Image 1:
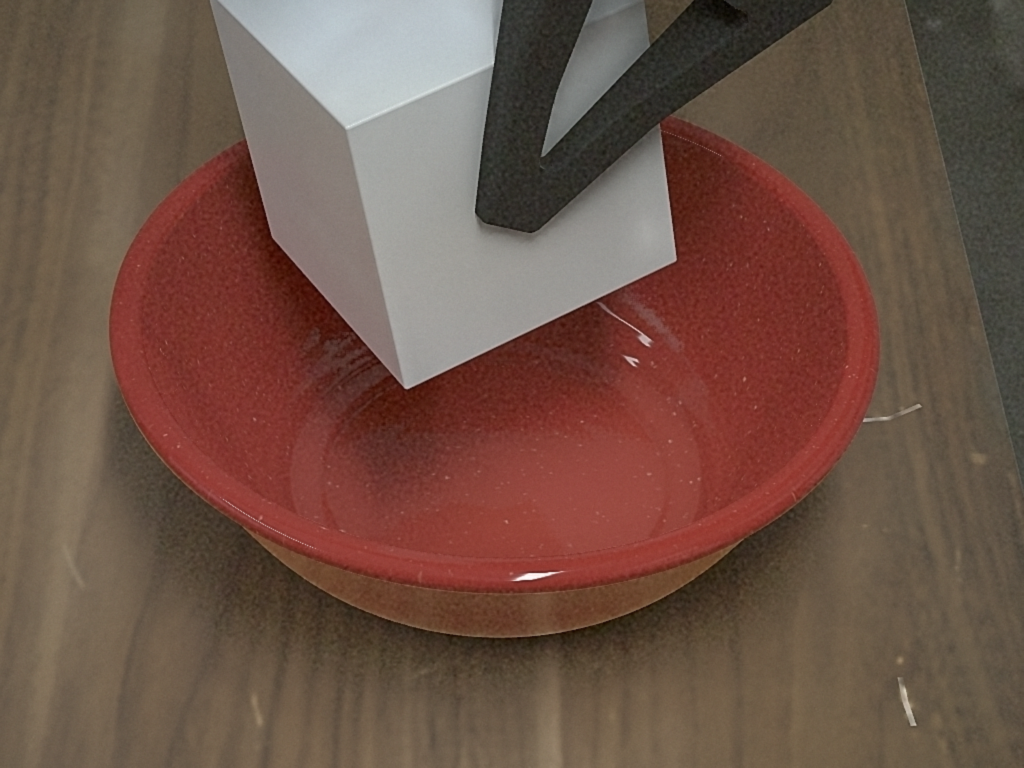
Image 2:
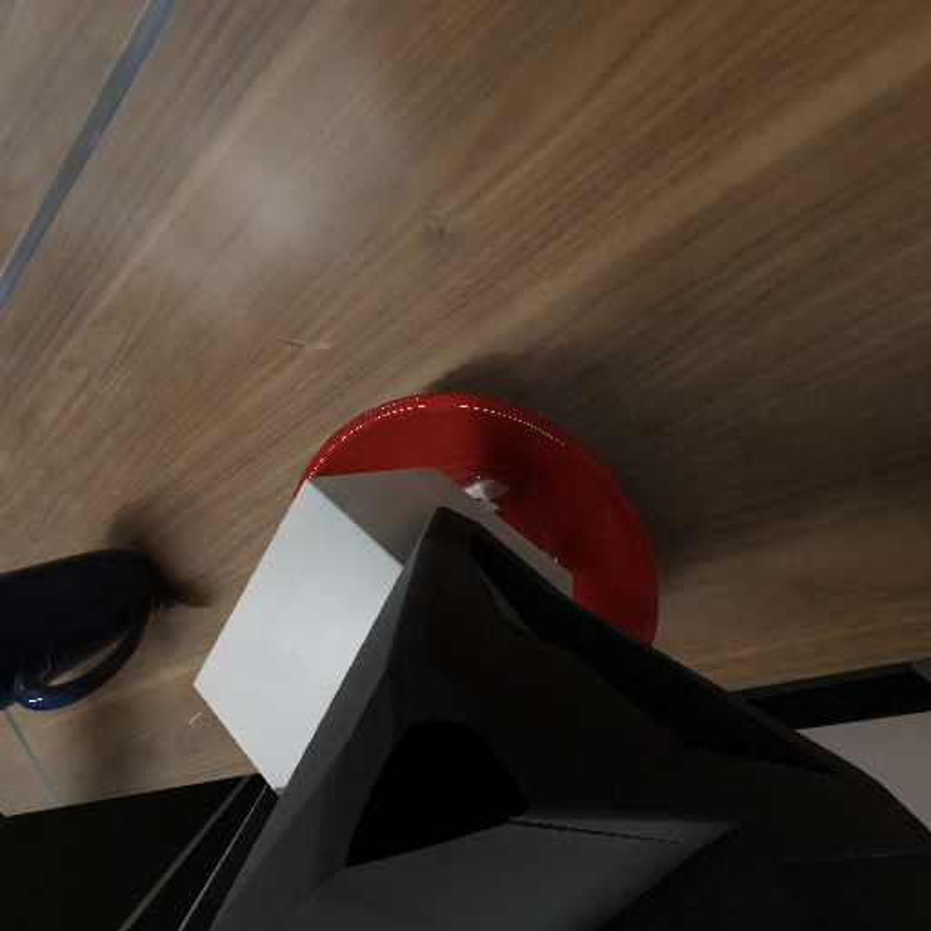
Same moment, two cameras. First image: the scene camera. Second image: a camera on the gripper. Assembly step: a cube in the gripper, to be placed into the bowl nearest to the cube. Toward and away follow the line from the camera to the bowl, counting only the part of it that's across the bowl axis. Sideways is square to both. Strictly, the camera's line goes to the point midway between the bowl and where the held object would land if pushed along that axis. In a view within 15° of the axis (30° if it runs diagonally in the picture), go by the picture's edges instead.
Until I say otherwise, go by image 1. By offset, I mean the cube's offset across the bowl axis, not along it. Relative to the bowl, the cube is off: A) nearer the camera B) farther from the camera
B
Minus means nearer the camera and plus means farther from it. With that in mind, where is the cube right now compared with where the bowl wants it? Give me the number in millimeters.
+10.0 mm
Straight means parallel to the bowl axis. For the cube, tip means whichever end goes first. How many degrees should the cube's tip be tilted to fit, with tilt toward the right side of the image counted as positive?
-8°
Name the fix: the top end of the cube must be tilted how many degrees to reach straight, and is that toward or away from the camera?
2 degrees toward the camera
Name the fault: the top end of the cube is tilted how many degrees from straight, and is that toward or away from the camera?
2 degrees away from the camera
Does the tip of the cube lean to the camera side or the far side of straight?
It leans to the camera side, by 2°.
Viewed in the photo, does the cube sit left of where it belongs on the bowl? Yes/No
Yes
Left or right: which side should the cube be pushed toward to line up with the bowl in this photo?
right
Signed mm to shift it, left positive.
-5.7 mm
